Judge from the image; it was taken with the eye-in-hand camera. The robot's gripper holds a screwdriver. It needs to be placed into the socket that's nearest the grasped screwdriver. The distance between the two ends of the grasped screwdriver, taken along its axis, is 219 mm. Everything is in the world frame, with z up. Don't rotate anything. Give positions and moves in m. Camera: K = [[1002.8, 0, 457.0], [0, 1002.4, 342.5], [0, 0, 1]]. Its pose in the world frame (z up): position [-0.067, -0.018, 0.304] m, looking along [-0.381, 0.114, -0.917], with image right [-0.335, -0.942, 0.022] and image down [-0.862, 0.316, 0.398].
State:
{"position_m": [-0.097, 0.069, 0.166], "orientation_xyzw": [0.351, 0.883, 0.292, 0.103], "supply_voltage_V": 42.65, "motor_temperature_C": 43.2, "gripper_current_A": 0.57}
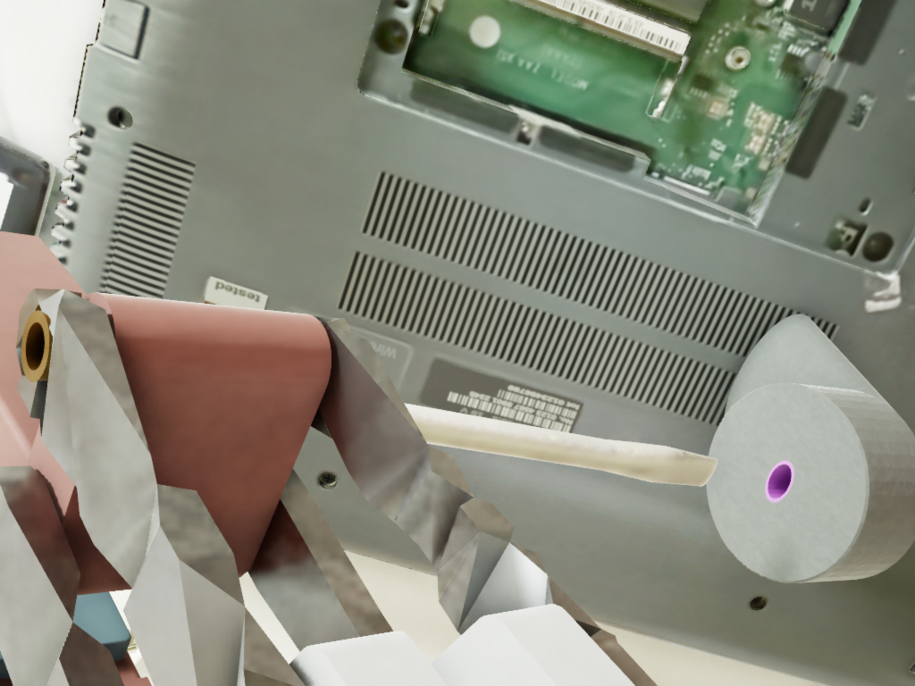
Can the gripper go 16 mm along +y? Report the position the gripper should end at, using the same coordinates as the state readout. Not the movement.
[-0.097, 0.085, 0.166]

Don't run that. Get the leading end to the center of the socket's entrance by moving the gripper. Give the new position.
[-0.115, 0.052, 0.152]
